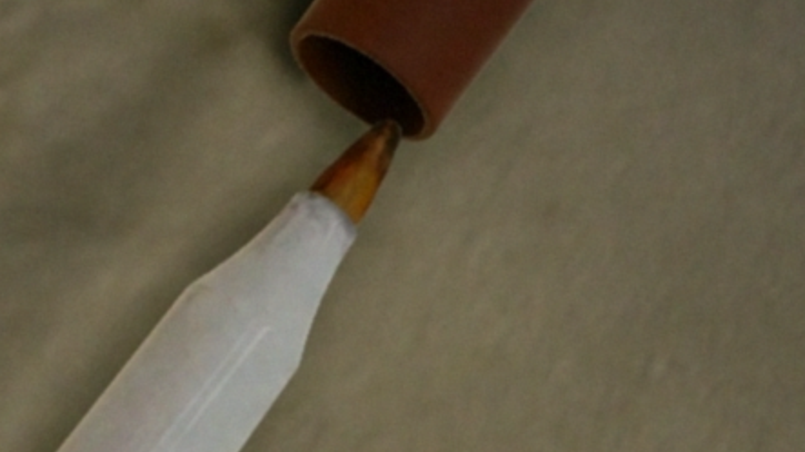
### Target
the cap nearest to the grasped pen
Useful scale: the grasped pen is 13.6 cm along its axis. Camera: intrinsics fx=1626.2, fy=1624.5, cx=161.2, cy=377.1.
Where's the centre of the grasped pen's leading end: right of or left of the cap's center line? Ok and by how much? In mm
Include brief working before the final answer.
Leading end at (394, 123), cap at (360, 86)
Gap along the axis ≈ 1.5 mm
Pushed straight in, it lands at (408, 104)
Its miss has a component of 49.3 px right
Scale that way ≈ 16.41 px/mm
Offset = 49.3 / 16.41 = 3.0 mm
Answer: 3.0 mm right

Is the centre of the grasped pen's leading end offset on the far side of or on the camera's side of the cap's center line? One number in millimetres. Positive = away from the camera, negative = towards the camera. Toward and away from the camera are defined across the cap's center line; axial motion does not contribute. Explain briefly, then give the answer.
Leading end at (394, 123), cap at (360, 86)
Gap along the axis ≈ 1.5 mm
Pushed straight in, it lands at (408, 104)
Its miss has a component of 14.0 px towards the camera
Scale that way ≈ 5.97 px/mm
Offset = 14.0 / 5.97 = 2.3 mm
Answer: -2.3

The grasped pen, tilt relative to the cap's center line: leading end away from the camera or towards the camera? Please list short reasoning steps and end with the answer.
Leading end at (394, 123)
20 mm back along its center line: (201, 382)
If it were straight, that would be at (199, 388)
The difference has a component of 4.7 px towards the camera
At about 2.7 px/mm, that's 4.7 / 2.7 = 1.7 mm
Its back end leans asin(1.7 / 20) = 5° that way, so its leading end points away from the camera
Answer: Away
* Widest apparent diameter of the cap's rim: 151 px
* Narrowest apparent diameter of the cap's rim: 54 px
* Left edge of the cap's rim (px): (299, 41)
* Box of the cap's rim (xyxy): [299, 34, 424, 135]
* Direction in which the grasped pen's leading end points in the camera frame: [0.59, -0.78, 0.23]
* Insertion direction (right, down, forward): [0.59, -0.79, 0.15]
